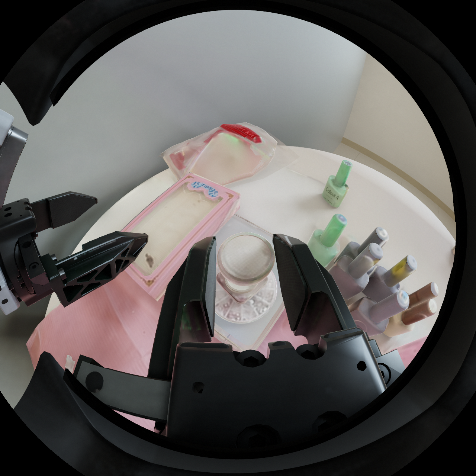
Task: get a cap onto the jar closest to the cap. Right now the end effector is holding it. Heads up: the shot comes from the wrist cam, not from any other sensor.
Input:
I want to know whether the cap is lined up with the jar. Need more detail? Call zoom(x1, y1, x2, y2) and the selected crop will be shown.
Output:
zoom(190, 220, 300, 330)
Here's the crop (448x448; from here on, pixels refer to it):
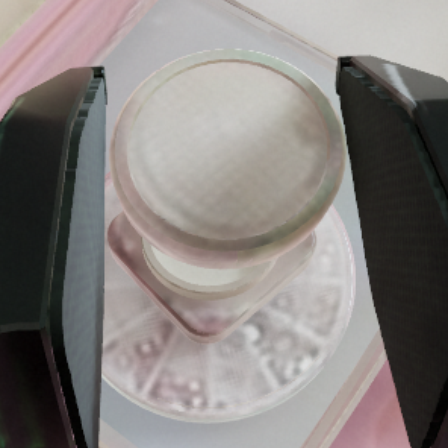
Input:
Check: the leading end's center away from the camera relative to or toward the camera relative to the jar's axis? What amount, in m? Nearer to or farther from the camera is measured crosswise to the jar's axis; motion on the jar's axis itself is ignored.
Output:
0.0059 m toward
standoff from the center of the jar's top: 0.0362 m
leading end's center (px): (227, 164)
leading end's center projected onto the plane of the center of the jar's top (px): (217, 258)
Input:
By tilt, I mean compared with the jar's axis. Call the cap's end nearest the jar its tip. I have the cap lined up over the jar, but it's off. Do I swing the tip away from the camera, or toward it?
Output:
Toward the camera.
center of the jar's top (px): (212, 227)
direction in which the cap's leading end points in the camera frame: [-0.02, 0.48, 0.88]
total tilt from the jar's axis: 5 degrees
